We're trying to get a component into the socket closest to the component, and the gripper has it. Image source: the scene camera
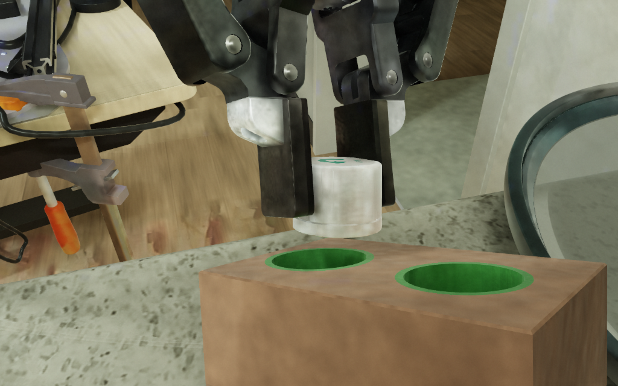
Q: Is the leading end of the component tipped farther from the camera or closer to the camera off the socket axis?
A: farther

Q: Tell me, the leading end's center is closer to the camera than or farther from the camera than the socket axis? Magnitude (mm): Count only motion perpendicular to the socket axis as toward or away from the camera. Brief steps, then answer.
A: Leading end at (337, 226), socket at (319, 258)
Gap along the axis ≈ 9.6 mm
Pushed straight in, it lands at (338, 253)
Its miss has a component of 3.6 px farther from the camera
Scale that way ≈ 0.6 px/mm
Offset = 3.6 / 0.6 = 6.0 mm
Final answer: farther, 6.0 mm

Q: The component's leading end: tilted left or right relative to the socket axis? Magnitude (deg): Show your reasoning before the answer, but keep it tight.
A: Leading end at (337, 226)
20 mm back along its center line: (338, 169)
If it were straight, that would be at (334, 169)
The difference has a component of 3.8 px right
At about 2.93 px/mm, that's 3.8 / 2.93 = 1.3 mm
Its tail end leans asin(1.3 / 20) = 4° that way, so its leading end points left
Final answer: left, 4 deg
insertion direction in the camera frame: [0.05, 1.00, 0.09]
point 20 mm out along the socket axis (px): (316, 199)
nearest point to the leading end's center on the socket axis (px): (318, 230)
